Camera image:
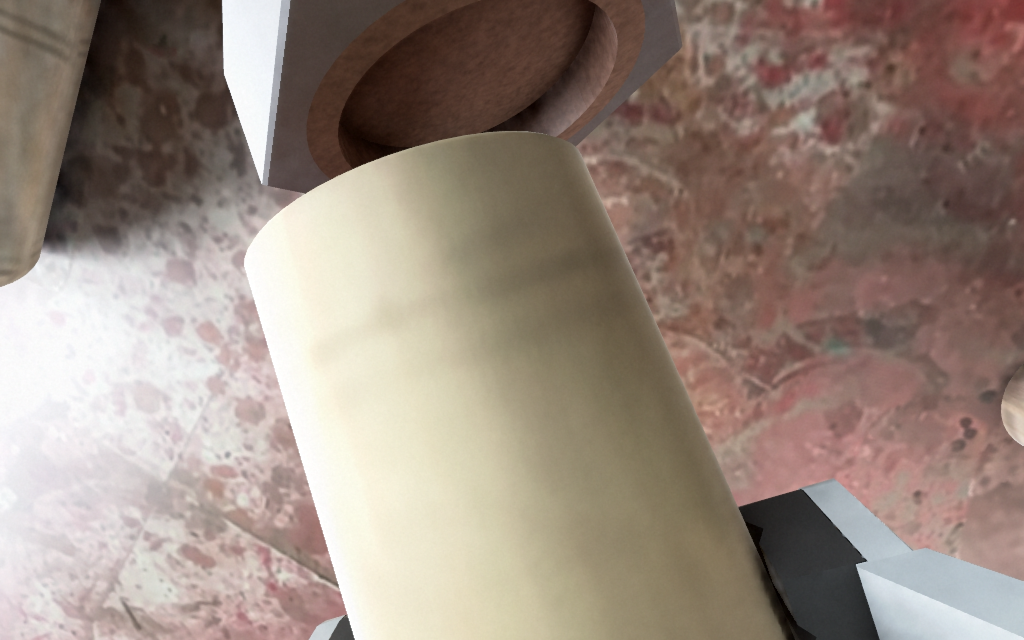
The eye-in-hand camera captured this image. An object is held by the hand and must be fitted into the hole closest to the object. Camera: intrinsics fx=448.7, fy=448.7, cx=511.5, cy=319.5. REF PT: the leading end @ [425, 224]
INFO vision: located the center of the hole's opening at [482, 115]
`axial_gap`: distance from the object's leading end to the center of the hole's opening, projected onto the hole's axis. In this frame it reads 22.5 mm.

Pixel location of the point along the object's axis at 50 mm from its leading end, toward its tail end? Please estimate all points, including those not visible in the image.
[528, 504]

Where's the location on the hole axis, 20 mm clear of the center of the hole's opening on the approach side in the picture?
[516, 203]

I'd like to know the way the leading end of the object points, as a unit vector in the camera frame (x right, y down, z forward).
[-0.35, -0.93, 0.05]

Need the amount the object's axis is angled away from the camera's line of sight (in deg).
72°

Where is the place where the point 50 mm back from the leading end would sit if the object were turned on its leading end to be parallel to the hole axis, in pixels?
[529, 506]

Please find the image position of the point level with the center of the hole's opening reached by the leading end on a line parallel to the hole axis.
[381, 107]

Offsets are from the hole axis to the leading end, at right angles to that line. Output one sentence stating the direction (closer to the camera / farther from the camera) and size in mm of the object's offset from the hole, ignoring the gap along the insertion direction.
The object is 14.4 mm closer to the camera.

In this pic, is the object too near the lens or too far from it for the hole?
Too near

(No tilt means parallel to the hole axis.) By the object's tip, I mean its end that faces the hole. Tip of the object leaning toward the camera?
Yes

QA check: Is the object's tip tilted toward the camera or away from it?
The tip is tilted 2° toward the camera.

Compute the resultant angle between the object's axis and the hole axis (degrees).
2°
